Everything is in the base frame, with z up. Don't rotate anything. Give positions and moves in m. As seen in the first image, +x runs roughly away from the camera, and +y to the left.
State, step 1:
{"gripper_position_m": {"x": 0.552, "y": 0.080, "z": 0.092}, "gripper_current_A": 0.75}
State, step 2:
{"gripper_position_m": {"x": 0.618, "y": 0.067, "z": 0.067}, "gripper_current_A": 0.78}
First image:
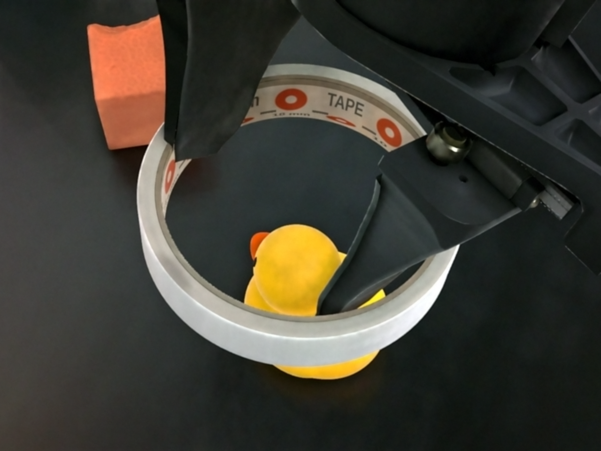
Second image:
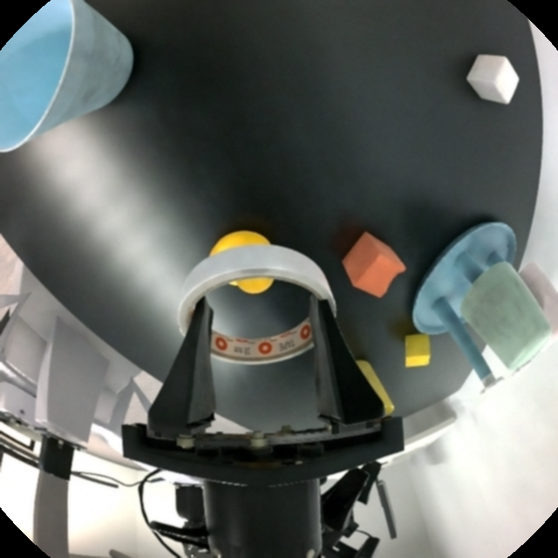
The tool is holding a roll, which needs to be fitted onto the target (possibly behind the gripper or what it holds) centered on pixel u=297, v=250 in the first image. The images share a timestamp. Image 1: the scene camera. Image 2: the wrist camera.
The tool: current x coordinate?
0.618
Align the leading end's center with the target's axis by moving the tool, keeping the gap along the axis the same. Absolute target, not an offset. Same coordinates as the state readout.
{"x": 0.618, "y": 0.067, "z": 0.067}
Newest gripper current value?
0.78 A
